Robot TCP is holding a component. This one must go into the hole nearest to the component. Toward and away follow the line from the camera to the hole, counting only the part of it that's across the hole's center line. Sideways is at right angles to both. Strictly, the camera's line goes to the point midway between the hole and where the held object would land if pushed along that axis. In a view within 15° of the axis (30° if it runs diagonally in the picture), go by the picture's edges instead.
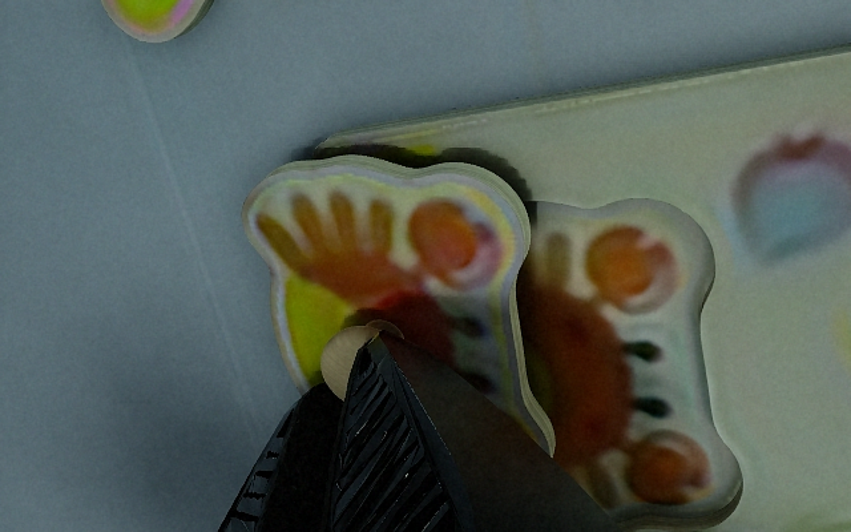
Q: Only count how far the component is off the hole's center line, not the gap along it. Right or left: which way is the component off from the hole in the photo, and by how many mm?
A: Left, 27.6 mm
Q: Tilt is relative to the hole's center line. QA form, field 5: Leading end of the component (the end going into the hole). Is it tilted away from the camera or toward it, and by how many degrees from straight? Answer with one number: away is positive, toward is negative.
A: -6°
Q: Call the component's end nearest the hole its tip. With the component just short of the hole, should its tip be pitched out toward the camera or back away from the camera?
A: Back away from the camera
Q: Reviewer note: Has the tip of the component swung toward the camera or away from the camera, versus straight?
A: The tip has swung 6° toward the camera.
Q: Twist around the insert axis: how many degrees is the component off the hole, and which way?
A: 5°, clockwise
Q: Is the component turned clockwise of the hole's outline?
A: Yes.
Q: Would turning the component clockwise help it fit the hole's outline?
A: No.
